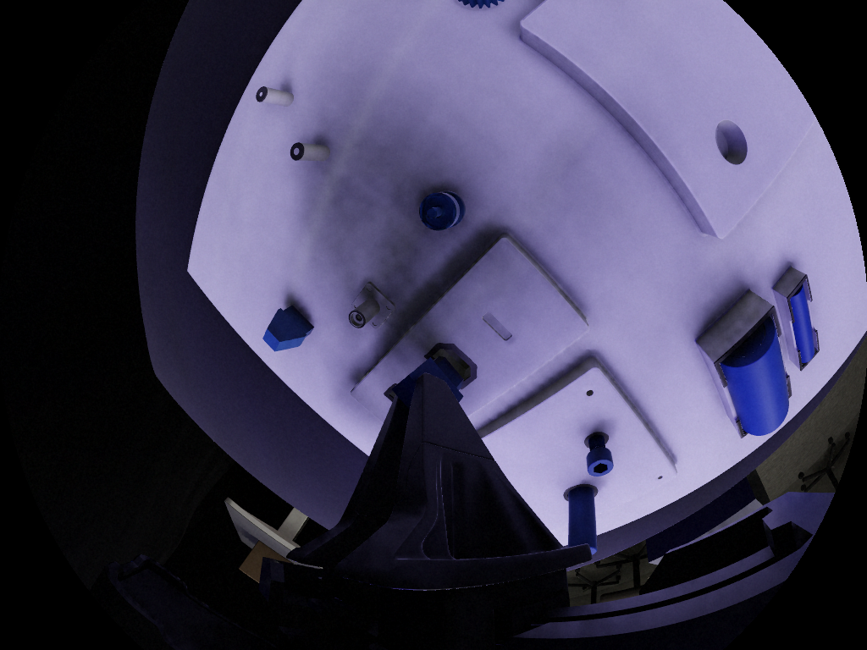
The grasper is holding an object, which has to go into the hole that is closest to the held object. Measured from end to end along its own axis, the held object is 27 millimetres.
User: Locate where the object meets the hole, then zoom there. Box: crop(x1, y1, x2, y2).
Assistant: crop(380, 310, 480, 410)
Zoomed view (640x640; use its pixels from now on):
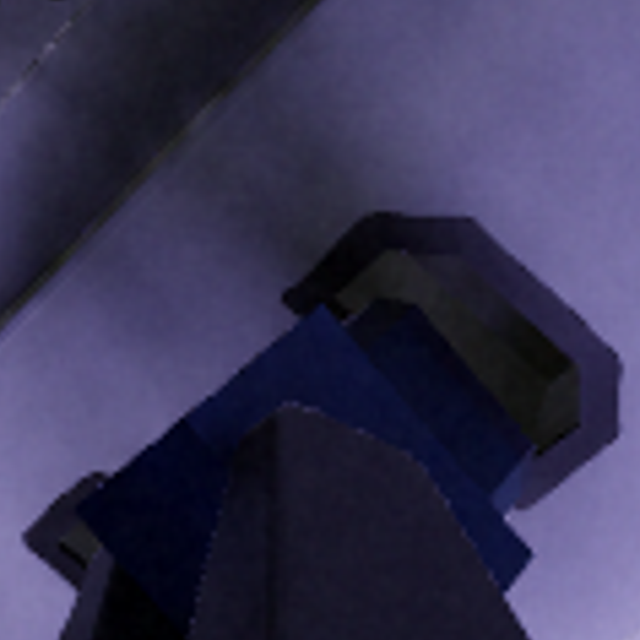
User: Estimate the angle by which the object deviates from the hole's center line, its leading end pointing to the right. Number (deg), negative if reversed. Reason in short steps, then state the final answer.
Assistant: Leading end at [437, 402]
10 mm back along its center line: [371, 470]
If it were straight, that would be at [400, 487]
The difference has a component of 33.5 px to the left
At about 15.53 px/mm, that's 33.5 / 15.53 = 2.2 mm
Its back end leans asin(2.2 / 10) = 13° that way, so its leading end points to the right
Final answer: 13
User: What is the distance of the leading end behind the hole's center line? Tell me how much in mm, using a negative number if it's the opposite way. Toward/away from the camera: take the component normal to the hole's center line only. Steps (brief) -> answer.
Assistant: Leading end at [437, 402], hole at [468, 350]
Gap along the axis ≈ 2.9 mm
Pushed straight in, it lands at [447, 379]
Its miss has a component of 34.8 px away from the viewer
Scale that way ≈ 11.69 px/mm
Offset = 34.8 / 11.69 = 3.0 mm
Final answer: 3.0
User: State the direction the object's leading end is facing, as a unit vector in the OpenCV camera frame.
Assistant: [0.47, -0.31, 0.83]
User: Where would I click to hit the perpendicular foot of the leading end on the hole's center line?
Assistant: [458, 372]
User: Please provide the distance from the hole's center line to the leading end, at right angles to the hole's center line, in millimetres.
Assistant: 3.0 mm
